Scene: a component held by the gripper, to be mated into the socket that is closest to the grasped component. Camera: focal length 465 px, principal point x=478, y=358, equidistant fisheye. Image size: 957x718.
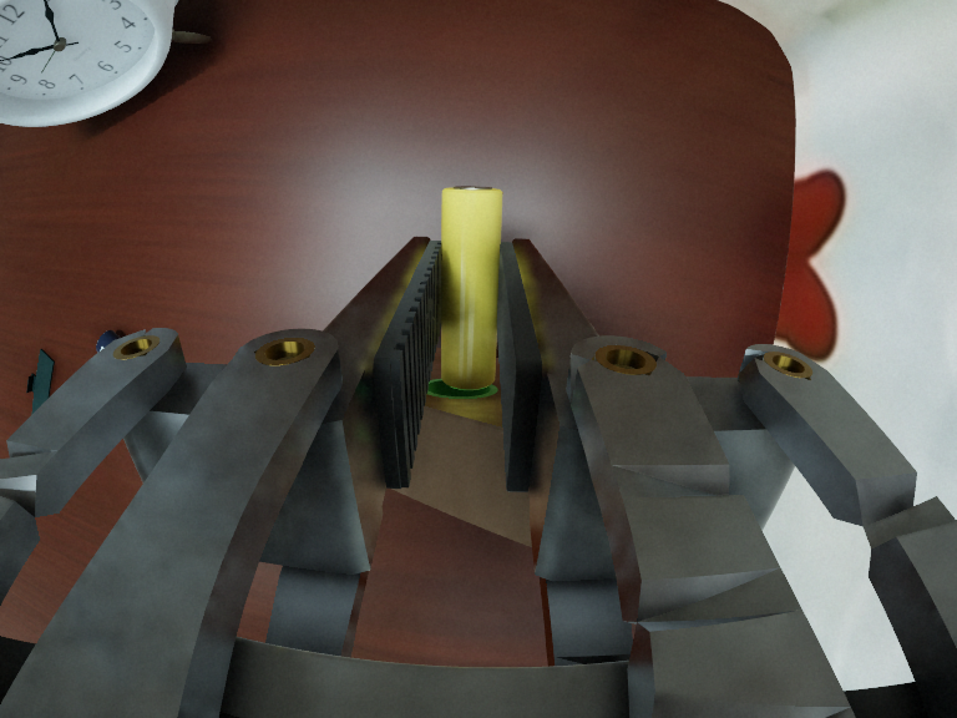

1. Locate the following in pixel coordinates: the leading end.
x=468, y=383
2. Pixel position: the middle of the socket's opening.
x=457, y=387
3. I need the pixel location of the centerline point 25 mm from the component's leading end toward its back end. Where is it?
x=470, y=291
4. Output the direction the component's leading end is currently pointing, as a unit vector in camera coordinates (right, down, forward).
[-0.03, 0.91, 0.40]
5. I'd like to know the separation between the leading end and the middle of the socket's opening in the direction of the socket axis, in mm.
2
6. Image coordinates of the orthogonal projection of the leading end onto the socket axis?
x=458, y=381
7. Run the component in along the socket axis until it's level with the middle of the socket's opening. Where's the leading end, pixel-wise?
x=467, y=390
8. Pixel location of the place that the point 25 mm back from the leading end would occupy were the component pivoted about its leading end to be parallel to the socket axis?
x=472, y=288
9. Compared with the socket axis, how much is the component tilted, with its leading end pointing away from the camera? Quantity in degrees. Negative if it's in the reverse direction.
13
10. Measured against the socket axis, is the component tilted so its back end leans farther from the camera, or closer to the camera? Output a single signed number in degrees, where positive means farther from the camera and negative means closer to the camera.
-13
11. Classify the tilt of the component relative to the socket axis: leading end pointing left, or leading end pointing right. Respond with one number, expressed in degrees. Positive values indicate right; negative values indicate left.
1
